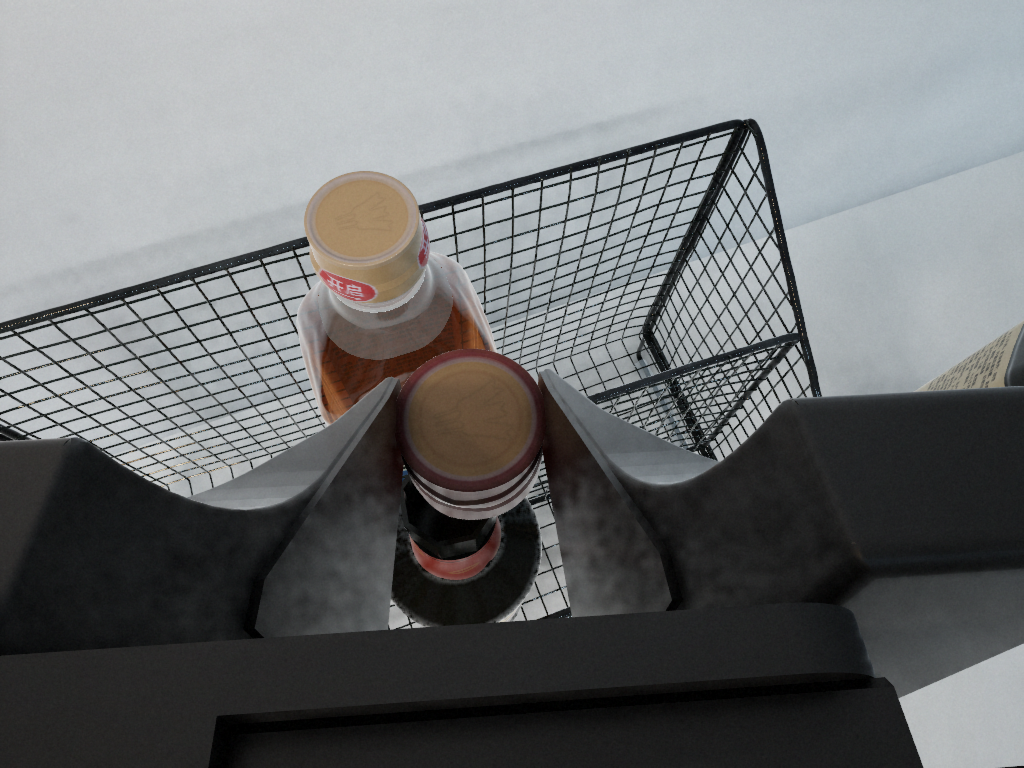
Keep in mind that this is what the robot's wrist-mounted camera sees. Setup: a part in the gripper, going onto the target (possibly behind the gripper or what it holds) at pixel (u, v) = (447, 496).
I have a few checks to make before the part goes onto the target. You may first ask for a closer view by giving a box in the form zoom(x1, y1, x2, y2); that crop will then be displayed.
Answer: zoom(300, 320, 610, 630)
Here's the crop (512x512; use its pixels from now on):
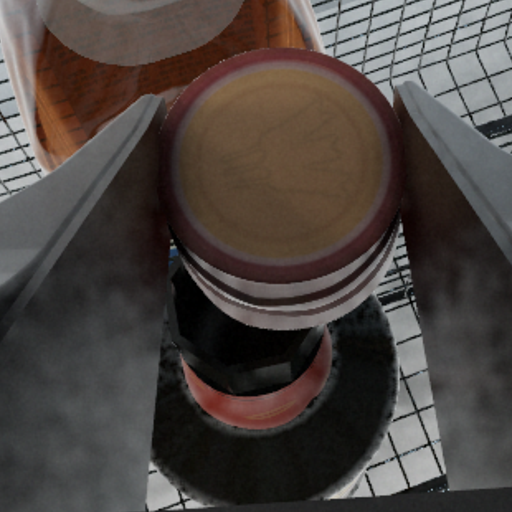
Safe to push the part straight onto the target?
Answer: Not yet. Tilt the part's rear end 2° down in the image, pivoting on its leading end. Shift the part 8 mm left and 4 mm down in the image. Then push it straight on.
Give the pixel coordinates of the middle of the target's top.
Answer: (243, 291)
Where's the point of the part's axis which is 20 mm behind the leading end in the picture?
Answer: (281, 171)
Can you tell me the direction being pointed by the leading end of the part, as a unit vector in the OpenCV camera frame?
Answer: [-0.01, 0.42, 0.91]
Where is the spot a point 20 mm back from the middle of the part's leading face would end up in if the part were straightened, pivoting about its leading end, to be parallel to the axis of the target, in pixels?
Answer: (284, 177)
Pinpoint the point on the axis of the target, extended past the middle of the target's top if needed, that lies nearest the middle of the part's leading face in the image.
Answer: (232, 249)
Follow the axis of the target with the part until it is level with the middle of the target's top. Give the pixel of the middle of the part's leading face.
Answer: (291, 268)
